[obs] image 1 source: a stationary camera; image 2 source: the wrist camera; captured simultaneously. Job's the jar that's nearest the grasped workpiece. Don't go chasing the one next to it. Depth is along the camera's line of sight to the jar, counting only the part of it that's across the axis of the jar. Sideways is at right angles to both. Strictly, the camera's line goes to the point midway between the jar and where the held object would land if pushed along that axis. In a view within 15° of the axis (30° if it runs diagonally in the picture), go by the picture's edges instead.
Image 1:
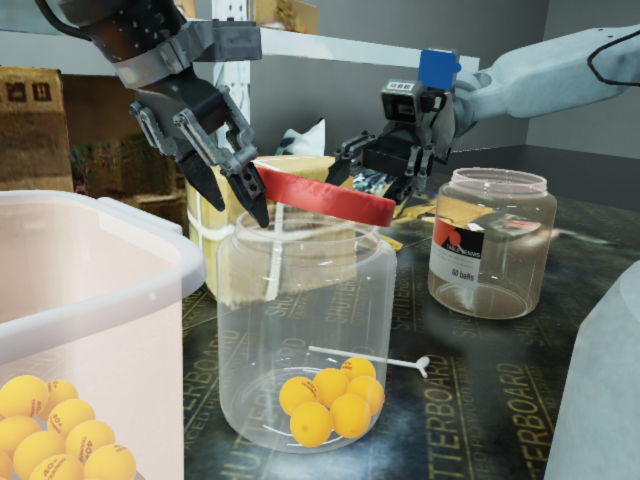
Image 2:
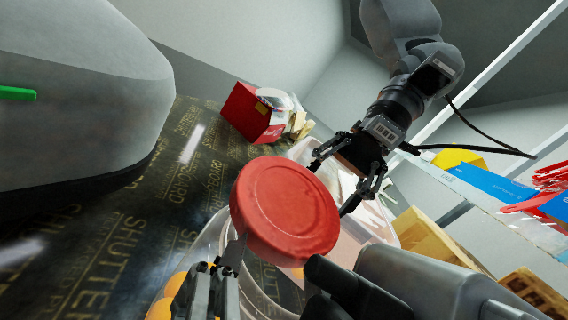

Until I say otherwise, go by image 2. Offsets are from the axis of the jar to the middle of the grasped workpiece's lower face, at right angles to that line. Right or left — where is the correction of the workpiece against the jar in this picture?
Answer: Right
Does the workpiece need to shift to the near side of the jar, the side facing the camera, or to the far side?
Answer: near
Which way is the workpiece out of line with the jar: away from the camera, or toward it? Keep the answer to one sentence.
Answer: It is out of line away from the camera.
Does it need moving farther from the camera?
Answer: No.
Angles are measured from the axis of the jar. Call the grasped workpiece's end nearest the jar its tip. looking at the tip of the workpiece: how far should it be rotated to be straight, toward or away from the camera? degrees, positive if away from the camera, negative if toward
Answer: -16°
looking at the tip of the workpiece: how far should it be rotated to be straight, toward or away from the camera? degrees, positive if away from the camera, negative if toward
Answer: -16°
